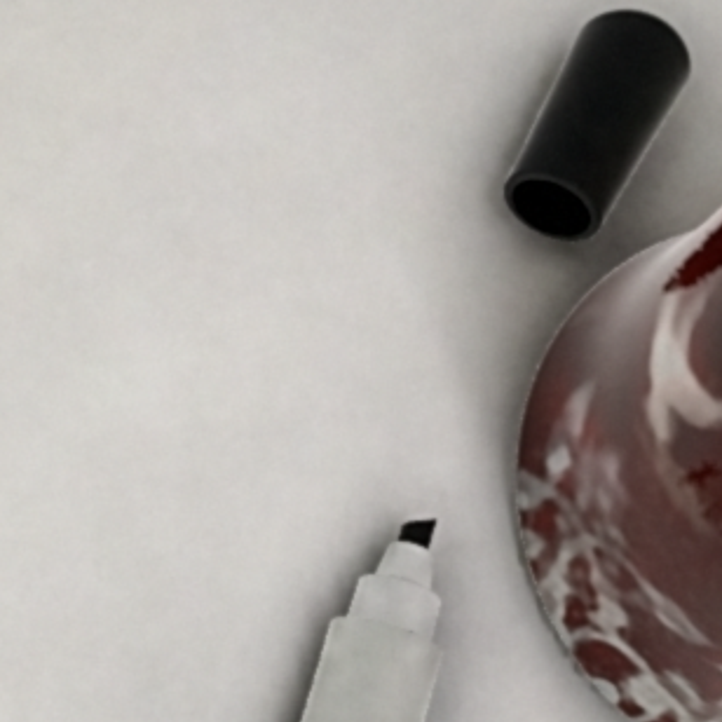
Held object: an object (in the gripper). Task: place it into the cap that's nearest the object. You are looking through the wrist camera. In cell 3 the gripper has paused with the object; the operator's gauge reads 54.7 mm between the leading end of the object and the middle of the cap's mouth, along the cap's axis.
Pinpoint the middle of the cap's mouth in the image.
(550, 207)
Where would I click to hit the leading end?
(424, 516)
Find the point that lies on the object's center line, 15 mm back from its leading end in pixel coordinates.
(397, 610)
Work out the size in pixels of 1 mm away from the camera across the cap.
3.7
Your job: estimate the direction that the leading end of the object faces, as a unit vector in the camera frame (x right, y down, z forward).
[0.31, -0.92, 0.25]
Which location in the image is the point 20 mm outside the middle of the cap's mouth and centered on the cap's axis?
(494, 308)
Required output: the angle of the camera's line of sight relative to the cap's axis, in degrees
57°
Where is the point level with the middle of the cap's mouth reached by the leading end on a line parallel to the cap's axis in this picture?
(582, 228)
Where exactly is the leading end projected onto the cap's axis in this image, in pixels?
(390, 495)
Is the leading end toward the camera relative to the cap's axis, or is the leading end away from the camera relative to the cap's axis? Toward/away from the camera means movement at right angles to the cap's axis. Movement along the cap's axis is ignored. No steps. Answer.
Away
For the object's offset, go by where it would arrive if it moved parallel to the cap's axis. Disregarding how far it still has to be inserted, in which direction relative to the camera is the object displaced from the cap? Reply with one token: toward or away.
away
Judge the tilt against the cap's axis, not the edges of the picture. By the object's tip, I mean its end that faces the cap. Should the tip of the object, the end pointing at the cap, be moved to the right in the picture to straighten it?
Yes
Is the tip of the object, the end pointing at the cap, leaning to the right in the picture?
No
